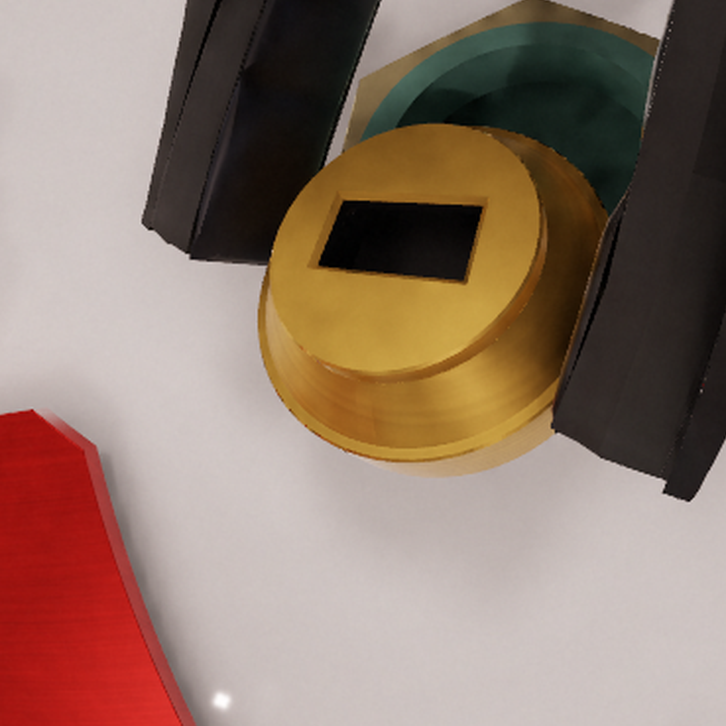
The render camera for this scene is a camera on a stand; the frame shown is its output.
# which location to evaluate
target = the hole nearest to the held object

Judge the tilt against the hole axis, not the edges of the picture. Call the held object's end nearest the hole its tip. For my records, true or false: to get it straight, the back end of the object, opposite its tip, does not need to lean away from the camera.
True
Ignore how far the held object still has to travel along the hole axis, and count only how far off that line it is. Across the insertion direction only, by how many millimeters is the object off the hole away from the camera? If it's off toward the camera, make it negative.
-20 mm
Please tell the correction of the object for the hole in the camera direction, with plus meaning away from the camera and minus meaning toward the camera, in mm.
+20 mm
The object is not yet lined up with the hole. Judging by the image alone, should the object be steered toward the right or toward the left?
Toward the right
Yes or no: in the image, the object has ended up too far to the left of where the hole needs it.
Yes
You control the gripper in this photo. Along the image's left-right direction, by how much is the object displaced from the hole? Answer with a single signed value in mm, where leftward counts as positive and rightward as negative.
+18 mm
